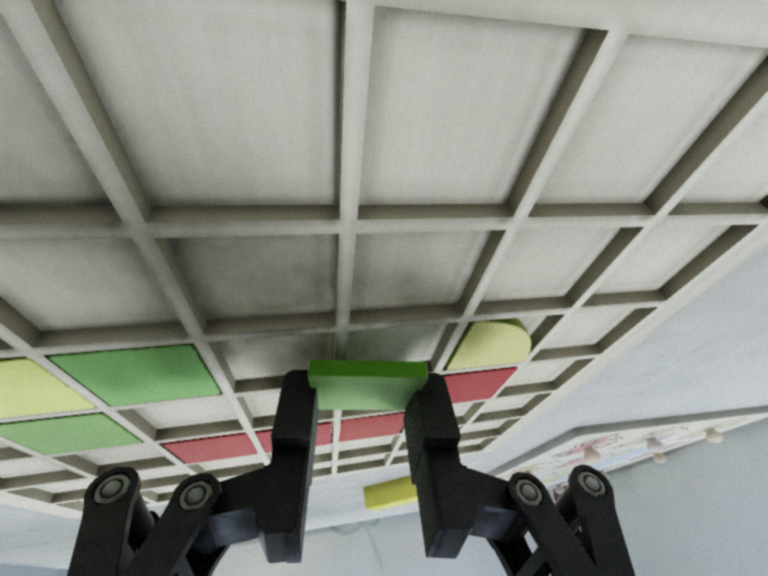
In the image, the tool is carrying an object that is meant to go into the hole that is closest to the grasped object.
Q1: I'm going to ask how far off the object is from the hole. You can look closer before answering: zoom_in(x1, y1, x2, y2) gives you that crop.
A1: zoom_in(250, 190, 570, 510)
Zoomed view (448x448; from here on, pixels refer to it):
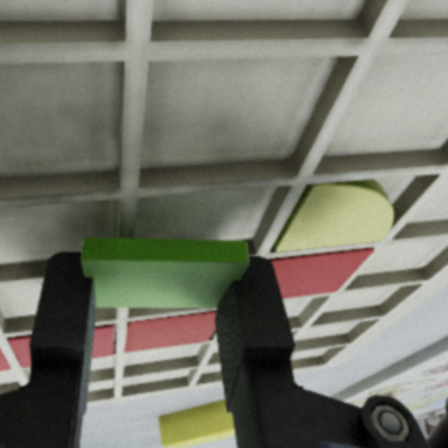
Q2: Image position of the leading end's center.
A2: (162, 267)
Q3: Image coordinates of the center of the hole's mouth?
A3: (205, 229)
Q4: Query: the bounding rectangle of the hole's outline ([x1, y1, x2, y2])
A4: [131, 185, 293, 268]
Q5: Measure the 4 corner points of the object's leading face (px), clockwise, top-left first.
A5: (82, 237), (248, 240), (222, 289), (93, 288)
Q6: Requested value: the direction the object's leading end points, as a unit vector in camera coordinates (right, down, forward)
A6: [-0.02, -0.83, 0.56]
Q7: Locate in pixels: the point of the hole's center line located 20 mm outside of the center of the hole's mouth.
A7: (228, 340)
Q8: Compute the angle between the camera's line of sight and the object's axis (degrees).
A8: 71°
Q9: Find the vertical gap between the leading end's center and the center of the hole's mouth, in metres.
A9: 0.006 m
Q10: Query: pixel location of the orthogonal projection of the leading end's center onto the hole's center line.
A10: (211, 260)
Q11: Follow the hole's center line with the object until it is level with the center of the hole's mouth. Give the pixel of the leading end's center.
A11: (157, 236)
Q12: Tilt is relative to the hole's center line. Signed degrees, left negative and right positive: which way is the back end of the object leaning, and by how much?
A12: -9°
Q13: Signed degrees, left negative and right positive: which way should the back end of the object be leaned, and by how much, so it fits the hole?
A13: +9°
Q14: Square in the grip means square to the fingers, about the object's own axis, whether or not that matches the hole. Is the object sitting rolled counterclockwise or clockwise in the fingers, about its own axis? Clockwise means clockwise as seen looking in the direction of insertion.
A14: Counterclockwise
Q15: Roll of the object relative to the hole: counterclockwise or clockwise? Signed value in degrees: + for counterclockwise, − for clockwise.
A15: 2
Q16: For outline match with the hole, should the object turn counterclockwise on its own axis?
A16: No
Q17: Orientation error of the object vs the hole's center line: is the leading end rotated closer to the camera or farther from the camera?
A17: Closer
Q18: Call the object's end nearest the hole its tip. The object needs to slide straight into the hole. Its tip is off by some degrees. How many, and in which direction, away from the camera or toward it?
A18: 3 degrees, toward the camera.
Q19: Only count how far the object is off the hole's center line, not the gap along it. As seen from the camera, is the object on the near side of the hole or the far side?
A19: near
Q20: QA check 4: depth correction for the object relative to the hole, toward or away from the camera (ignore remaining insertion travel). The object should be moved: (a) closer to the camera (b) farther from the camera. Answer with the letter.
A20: b
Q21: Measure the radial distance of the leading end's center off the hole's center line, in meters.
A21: 0.009 m
